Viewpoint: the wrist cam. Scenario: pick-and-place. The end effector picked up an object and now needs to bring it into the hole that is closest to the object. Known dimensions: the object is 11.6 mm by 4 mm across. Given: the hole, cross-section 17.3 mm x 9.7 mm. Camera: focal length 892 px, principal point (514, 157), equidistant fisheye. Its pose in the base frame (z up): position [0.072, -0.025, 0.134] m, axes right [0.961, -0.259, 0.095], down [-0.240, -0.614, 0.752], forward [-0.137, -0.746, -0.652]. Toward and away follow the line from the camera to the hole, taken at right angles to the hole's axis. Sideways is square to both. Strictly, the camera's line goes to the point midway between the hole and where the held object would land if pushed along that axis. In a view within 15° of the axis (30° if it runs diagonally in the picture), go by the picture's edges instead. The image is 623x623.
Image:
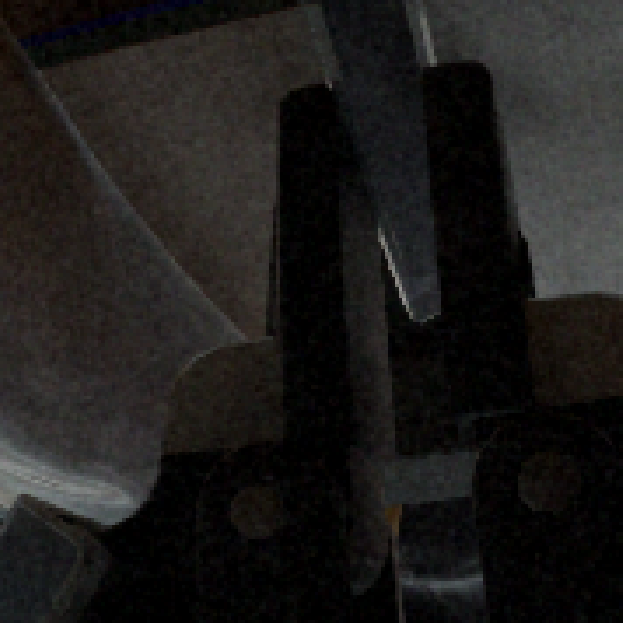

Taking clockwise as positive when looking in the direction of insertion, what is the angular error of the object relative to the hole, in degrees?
-27°
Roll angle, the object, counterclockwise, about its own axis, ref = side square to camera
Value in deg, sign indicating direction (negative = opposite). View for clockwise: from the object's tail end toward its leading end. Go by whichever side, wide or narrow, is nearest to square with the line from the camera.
16
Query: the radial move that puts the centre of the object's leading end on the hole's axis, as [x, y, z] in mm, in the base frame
[-6.5, 0.5, 0.0]
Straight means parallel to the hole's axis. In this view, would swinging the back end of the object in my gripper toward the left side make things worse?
No
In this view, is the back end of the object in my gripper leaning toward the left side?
No
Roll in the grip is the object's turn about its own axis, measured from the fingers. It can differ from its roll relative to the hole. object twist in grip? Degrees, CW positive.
-26°
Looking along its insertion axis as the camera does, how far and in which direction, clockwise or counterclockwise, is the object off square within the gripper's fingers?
It's 26° counterclockwise off square in the fingers.
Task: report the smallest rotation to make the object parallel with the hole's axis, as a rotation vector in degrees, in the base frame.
[2, 0, 5]
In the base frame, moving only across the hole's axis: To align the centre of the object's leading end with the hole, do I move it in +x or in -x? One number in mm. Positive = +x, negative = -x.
-6.5
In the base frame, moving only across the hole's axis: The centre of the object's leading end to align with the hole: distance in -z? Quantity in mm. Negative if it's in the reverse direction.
0.0
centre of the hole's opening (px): (414, 326)
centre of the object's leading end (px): (447, 297)
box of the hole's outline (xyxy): [359, 288, 474, 363]
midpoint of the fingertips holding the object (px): (398, 128)
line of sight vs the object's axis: 35°
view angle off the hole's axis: 33°
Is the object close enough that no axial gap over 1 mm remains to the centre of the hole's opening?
no
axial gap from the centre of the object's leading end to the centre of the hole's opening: 6.3 mm
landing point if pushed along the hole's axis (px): (457, 319)
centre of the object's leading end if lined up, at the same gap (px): (402, 304)
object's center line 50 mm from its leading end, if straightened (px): (326, 36)
